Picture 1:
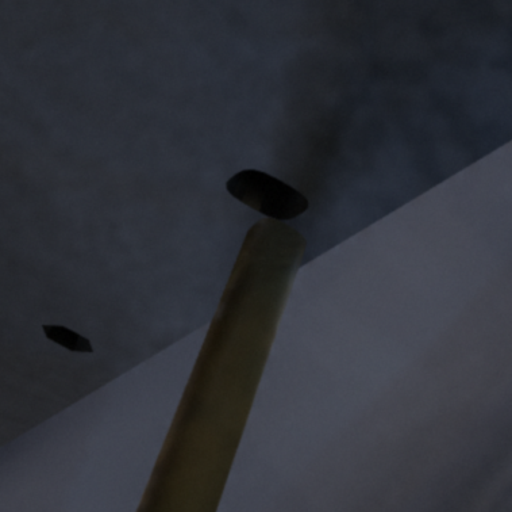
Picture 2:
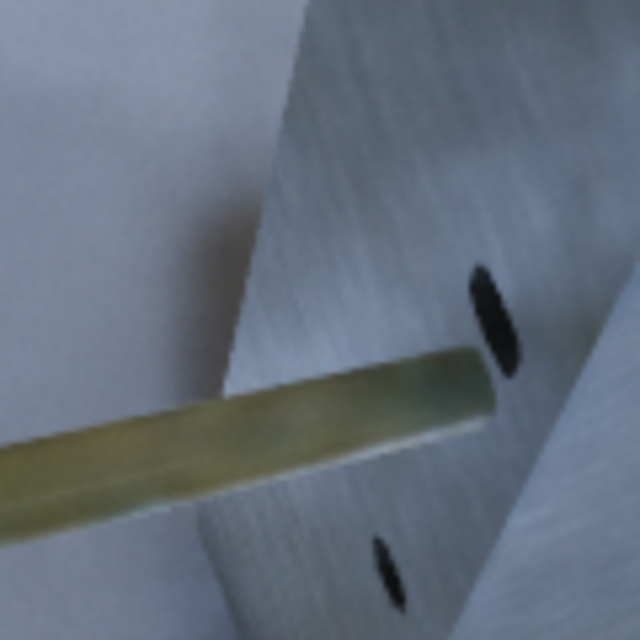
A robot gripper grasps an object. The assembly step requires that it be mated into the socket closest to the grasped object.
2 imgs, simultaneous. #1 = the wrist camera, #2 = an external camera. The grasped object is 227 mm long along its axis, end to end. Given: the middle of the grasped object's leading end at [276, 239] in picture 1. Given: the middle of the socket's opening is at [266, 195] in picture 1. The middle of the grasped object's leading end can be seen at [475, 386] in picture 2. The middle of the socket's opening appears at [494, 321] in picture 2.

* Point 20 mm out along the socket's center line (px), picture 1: [166, 444]
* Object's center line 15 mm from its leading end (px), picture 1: [215, 405]
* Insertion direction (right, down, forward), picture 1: [0.36, -0.85, 0.39]
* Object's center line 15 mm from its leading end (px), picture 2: [204, 450]
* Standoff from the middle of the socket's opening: 2 mm
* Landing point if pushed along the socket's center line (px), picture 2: [508, 374]
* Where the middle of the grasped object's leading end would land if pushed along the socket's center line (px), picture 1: [284, 217]

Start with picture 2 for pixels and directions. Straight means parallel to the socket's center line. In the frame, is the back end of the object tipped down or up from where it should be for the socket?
up

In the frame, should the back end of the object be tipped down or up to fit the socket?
down

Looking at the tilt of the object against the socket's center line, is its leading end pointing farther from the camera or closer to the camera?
Farther

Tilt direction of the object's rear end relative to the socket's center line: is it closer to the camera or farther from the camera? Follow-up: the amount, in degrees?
Closer, 11°

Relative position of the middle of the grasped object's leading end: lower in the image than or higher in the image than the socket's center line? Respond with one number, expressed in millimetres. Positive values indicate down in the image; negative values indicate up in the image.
3

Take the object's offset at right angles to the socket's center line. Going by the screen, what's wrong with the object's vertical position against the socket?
It's low

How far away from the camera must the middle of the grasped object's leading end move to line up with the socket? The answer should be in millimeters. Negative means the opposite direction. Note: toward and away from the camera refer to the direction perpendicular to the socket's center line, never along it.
-1

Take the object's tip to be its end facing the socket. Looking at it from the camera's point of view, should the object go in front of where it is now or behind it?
front
